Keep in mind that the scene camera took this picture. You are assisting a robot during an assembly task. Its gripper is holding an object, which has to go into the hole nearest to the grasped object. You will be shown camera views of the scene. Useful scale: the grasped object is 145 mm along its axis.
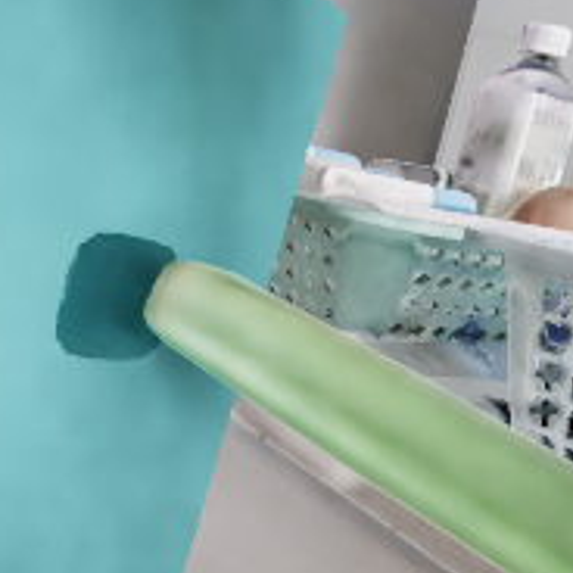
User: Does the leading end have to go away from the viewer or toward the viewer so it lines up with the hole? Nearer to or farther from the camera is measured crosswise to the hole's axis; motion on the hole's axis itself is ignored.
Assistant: Toward
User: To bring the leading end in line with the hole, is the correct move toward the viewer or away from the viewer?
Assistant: Toward
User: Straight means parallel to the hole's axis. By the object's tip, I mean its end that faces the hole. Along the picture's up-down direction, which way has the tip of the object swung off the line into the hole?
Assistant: Upward
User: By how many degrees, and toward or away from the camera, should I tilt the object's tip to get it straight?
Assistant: 7 degrees, away from the camera.
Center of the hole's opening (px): [121, 299]
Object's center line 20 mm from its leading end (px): [311, 375]
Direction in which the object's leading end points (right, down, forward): [-0.72, -0.48, 0.50]
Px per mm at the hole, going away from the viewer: 5.7
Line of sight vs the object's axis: 59°
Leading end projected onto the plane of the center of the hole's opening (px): [154, 283]
